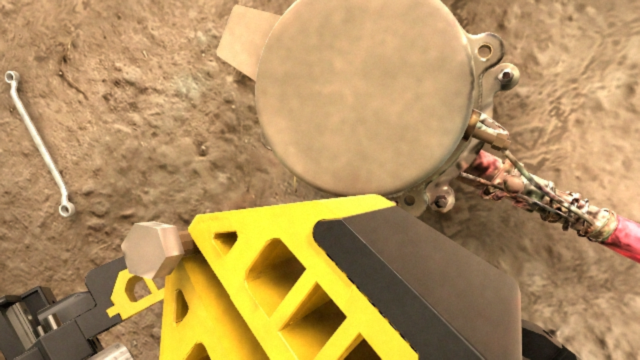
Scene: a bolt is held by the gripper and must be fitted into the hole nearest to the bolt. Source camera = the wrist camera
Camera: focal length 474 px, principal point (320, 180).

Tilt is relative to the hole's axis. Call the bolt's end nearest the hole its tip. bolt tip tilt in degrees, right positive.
8
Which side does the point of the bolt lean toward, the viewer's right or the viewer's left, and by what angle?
The viewer's right, 8°
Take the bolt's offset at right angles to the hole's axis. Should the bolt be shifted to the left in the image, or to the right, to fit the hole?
It should be shifted to the right.
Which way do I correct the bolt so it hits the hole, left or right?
right
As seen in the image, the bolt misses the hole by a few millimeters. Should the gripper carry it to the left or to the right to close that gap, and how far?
To the right, 7 mm
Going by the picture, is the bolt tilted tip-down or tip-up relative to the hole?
tip-down
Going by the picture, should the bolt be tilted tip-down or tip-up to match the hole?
tip-up
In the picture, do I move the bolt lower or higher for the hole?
Move it higher in the picture.
